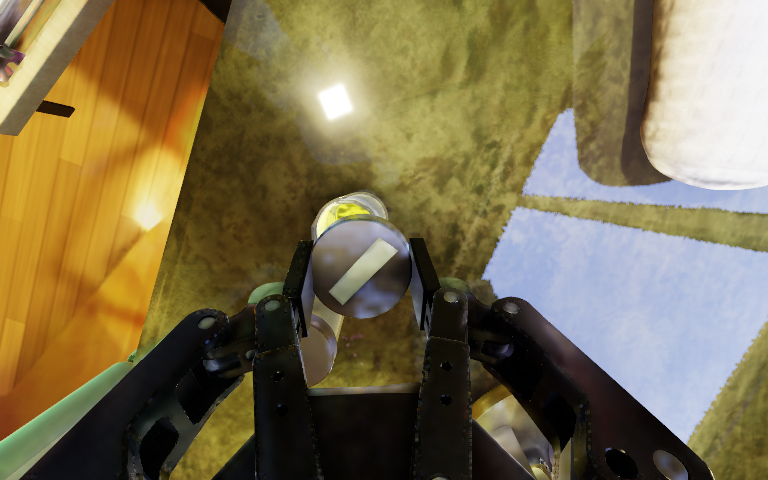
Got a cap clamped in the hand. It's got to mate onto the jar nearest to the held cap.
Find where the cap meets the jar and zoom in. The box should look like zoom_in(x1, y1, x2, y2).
zoom_in(280, 180, 450, 350)
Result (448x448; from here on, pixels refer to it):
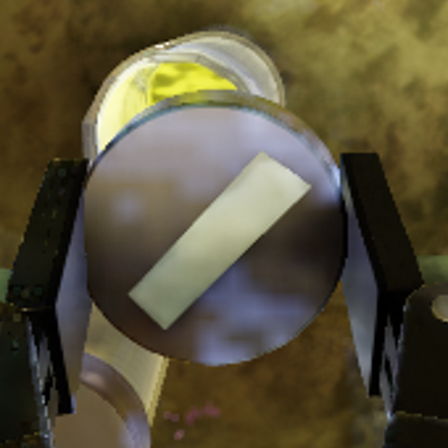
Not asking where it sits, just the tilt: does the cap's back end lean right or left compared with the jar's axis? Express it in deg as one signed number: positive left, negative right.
-1.7
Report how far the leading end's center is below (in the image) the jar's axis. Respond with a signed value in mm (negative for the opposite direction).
7.1
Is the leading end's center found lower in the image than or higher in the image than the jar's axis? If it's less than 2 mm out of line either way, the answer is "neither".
Lower
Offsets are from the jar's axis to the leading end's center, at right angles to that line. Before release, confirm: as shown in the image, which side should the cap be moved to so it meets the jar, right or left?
Left
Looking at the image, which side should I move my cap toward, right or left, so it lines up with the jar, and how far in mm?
Left, 11.2 mm
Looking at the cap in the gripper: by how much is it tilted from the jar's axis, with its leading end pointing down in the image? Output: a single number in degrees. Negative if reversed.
-1.0
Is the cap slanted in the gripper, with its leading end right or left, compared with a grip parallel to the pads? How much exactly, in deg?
Right, 2.8 deg
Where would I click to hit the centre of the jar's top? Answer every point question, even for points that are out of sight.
(173, 146)
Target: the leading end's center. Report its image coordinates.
(217, 216)
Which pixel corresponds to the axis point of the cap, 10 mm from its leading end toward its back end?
(215, 232)
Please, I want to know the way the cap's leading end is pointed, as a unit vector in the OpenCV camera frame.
[-0.03, -0.20, 0.98]
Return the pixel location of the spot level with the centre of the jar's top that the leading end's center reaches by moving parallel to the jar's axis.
(227, 179)
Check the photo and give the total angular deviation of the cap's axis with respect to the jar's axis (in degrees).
2.0 deg
